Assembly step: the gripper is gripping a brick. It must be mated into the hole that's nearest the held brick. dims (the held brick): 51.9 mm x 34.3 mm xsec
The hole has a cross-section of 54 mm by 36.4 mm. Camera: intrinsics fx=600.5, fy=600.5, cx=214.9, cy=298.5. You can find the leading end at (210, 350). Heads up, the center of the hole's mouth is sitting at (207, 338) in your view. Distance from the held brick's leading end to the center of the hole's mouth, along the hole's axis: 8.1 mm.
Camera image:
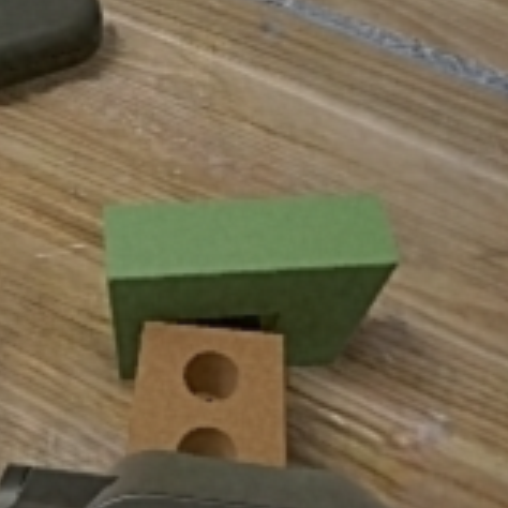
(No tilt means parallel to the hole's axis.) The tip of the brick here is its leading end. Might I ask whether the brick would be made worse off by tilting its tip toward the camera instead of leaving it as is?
No
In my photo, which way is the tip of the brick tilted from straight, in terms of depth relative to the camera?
Away from the camera
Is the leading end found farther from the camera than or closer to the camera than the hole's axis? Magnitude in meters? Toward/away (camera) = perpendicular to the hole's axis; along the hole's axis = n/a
Can't tell exactly from this view: somewhere between 0.011 m closer and 0.002 m farther. I'd look again from closer, or from another side.
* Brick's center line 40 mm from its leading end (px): (203, 448)
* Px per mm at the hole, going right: 2.5
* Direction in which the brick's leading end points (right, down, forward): [0.05, -0.81, 0.58]
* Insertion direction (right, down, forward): [-0.12, -0.87, 0.48]
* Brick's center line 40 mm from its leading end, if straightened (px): (222, 451)
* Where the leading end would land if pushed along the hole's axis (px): (207, 331)
